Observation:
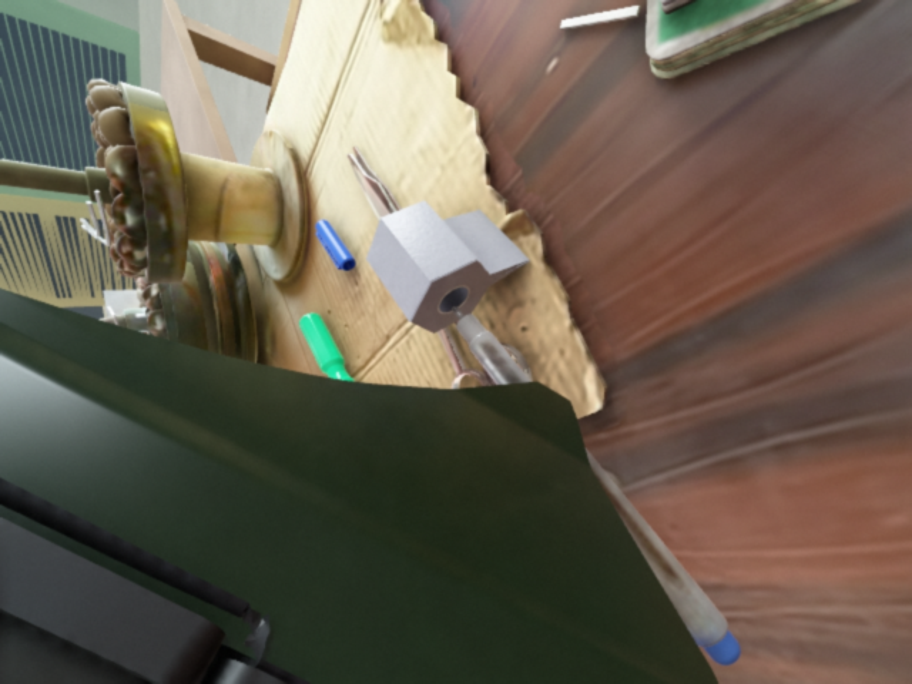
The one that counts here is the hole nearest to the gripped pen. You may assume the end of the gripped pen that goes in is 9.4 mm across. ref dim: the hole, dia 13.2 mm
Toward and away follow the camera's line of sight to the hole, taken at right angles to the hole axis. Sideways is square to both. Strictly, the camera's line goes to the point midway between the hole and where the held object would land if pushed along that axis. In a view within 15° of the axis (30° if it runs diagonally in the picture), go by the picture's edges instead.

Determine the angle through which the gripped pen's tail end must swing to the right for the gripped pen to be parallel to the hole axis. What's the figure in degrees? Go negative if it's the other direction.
0

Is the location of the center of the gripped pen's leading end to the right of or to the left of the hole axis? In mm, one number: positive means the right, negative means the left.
-1.8

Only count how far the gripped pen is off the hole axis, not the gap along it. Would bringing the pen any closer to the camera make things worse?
Yes

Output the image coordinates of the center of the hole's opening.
(454, 300)

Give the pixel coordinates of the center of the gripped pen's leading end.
(453, 307)

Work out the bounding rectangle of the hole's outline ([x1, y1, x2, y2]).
[439, 287, 468, 312]

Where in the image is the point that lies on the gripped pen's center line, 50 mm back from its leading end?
(542, 419)

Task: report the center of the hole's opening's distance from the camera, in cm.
13.2 cm

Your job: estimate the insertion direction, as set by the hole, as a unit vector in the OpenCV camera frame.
[-0.55, -0.73, 0.40]

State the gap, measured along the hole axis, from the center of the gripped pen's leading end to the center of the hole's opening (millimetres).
4.6 mm

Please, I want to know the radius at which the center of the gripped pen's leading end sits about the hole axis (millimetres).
4.8 mm
